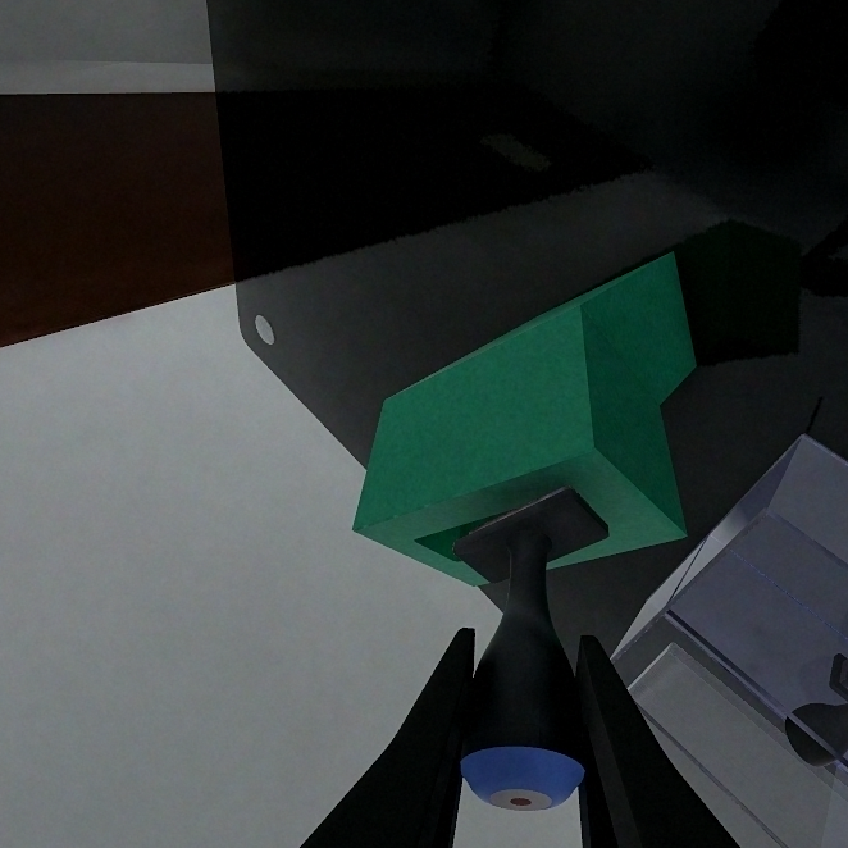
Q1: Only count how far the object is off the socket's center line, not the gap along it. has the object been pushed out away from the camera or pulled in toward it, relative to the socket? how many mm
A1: pulled in toward the camera, 27.0 mm
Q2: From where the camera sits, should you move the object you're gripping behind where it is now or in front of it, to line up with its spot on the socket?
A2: Behind
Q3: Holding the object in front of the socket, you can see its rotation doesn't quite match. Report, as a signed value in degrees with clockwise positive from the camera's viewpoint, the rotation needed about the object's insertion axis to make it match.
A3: +2.5 degrees
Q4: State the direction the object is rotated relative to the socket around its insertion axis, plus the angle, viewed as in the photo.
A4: counterclockwise, 2.5°
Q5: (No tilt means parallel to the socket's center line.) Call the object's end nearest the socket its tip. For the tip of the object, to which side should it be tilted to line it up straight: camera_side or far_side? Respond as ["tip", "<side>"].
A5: ["tip", "camera_side"]
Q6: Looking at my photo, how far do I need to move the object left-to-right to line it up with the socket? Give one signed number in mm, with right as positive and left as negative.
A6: -12.9 mm
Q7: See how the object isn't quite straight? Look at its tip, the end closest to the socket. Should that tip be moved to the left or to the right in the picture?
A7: Left
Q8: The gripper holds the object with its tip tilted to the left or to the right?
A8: The tip is tilted to the right.
